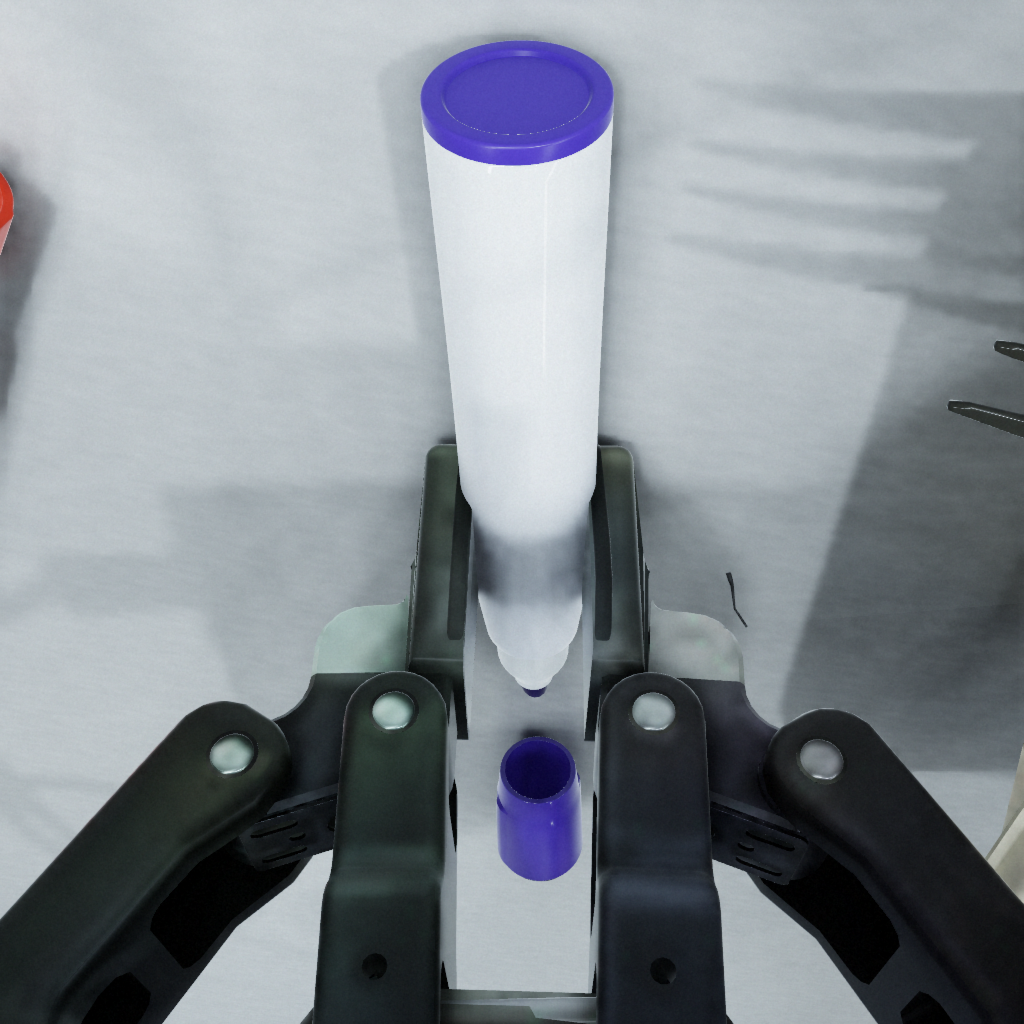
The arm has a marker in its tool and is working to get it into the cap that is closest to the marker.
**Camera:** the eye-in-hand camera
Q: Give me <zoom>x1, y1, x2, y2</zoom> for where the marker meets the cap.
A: <zoom>320, 520, 670, 870</zoom>
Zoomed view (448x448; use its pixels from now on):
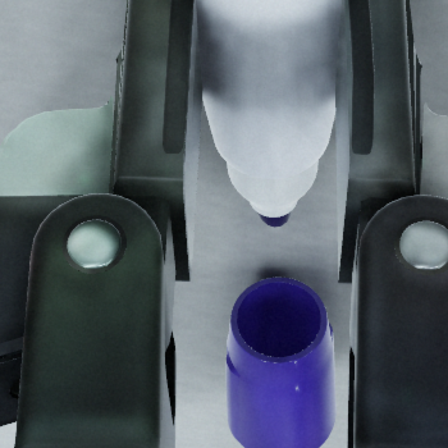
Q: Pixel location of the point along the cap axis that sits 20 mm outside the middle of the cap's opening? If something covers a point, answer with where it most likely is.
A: [276, 246]
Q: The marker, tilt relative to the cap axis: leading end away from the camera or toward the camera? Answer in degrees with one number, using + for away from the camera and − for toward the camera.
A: 4
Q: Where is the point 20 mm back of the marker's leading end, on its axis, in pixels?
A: [275, 142]
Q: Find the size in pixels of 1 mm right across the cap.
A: 6.7
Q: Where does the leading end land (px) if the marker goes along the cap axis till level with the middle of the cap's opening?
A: [279, 300]
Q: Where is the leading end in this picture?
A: [277, 218]
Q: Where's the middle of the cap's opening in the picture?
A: [278, 318]
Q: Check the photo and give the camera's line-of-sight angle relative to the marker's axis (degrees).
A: 29
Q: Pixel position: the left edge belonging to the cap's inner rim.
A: [236, 320]
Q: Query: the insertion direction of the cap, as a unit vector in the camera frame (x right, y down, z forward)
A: [0.03, 0.68, 0.74]
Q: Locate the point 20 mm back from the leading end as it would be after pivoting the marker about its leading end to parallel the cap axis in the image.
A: [274, 132]
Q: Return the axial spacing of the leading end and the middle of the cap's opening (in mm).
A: 22
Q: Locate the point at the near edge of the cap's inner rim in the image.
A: [280, 357]
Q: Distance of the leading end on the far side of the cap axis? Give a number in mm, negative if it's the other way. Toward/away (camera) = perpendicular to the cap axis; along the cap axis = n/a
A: 3
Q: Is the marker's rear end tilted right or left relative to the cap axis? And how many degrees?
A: 0°
